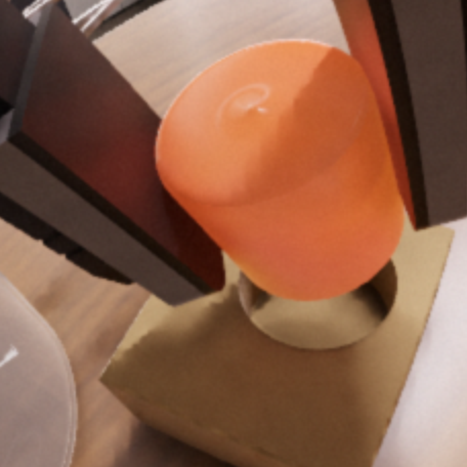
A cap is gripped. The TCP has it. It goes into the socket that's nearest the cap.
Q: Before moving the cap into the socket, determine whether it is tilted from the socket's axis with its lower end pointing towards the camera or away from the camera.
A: Away

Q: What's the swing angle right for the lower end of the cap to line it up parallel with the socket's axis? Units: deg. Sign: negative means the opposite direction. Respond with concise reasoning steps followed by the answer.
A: Lower end at (315, 218)
20 mm back along its center line: (269, 135)
If it were straight, that would be at (306, 110)
The difference has a component of 39.1 px left
At about 8.35 px/mm, that's 39.1 / 8.35 = 4.7 mm
Its back end leans asin(4.7 / 20) = 14° that way, so its lower end points right
Answer: -14
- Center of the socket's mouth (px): (317, 278)
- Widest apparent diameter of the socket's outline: 159 px
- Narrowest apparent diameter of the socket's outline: 129 px
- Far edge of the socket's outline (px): (314, 219)
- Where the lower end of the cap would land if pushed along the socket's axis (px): (318, 276)
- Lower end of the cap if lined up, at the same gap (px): (314, 220)
